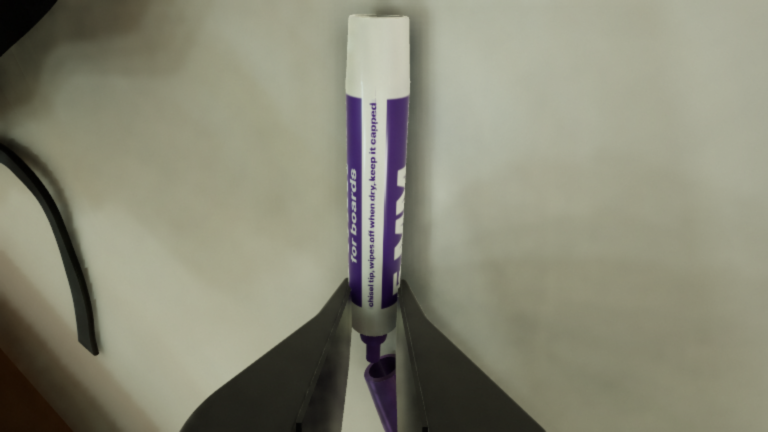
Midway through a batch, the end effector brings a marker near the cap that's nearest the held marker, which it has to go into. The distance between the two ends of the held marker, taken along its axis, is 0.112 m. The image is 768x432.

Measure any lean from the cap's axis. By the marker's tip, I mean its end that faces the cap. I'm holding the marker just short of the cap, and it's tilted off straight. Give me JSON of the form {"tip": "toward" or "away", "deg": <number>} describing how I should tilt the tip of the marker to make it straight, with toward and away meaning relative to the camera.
{"tip": "toward", "deg": 17.7}

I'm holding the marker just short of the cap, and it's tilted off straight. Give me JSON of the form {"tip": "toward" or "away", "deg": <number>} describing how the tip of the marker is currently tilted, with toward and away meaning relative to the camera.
{"tip": "away", "deg": 17.7}

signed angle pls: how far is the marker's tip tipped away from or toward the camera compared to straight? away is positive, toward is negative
+17.7°

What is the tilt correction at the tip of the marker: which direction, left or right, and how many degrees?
Right, 18.6°

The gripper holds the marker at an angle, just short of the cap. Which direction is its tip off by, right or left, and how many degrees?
Left, 18.6 degrees

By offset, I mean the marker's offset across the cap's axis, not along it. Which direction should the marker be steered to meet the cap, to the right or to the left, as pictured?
It should be steered to the right.
